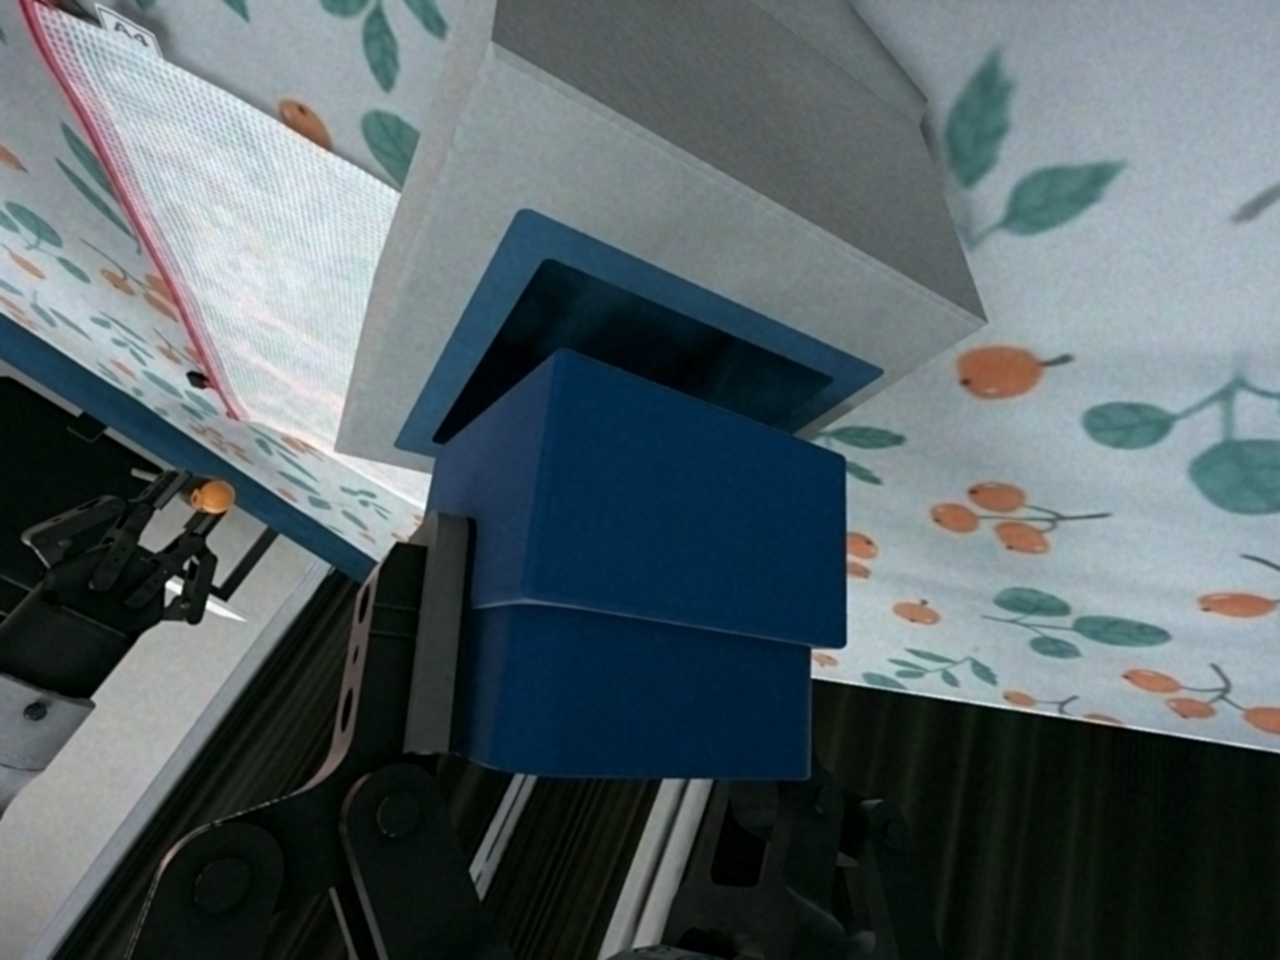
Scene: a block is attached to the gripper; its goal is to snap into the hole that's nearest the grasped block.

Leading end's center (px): (627, 451)
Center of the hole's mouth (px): (620, 412)
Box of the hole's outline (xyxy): [429, 255, 837, 501]
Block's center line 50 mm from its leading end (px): (601, 701)
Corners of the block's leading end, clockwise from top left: (435, 448), (560, 342), (849, 454), (663, 509)
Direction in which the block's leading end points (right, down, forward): [0.09, -0.95, 0.30]
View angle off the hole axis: 56°
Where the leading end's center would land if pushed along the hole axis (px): (627, 414)
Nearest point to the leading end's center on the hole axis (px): (621, 449)

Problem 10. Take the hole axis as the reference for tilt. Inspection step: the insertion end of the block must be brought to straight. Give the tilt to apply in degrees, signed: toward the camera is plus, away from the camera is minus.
-10°

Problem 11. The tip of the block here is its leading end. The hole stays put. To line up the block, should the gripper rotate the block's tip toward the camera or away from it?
Rotate the tip 10° away from the camera.

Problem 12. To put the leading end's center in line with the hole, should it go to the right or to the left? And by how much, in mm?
Left, 1.4 mm

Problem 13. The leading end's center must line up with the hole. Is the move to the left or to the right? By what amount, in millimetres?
Left, 1.4 mm

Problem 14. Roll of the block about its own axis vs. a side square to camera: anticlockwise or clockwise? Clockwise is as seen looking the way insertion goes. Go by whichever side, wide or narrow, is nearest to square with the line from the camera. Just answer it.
Clockwise

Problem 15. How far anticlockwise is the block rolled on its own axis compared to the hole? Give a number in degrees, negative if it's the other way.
-2

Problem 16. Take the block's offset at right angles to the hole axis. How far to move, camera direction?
0.7 mm toward the camera.

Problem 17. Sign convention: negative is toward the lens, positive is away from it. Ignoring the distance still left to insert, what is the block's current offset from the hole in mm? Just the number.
0.7

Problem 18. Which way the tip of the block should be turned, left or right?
It should be turned to the left.
